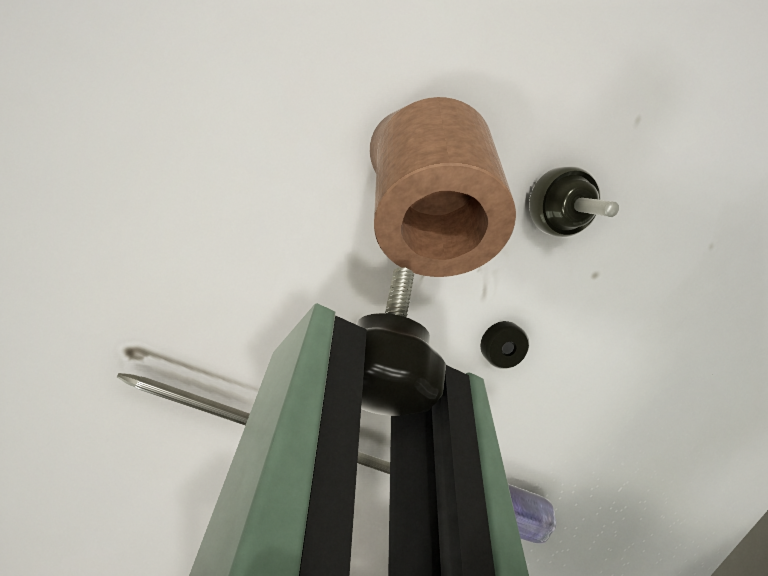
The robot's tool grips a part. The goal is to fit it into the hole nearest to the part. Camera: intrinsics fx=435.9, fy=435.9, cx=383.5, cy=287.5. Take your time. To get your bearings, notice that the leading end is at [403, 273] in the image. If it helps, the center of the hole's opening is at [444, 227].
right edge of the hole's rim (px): [488, 223]
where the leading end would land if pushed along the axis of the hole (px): [402, 242]
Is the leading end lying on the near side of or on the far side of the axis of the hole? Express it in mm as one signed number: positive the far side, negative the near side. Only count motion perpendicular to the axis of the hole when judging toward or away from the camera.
4.1
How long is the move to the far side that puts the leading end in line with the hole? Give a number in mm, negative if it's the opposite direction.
-4.1
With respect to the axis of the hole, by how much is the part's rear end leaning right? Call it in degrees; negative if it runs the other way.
-10.7
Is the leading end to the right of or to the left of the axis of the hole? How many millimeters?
11.7 mm left
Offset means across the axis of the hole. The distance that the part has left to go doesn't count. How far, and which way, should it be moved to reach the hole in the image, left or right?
11.7 mm right
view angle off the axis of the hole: 38.3°
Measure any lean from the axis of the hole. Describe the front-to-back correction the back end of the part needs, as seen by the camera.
Leaning toward the camera
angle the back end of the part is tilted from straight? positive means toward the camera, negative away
-10.6°
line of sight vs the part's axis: 55.8°
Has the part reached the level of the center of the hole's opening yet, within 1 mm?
no
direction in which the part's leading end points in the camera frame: [0.17, -0.83, 0.53]
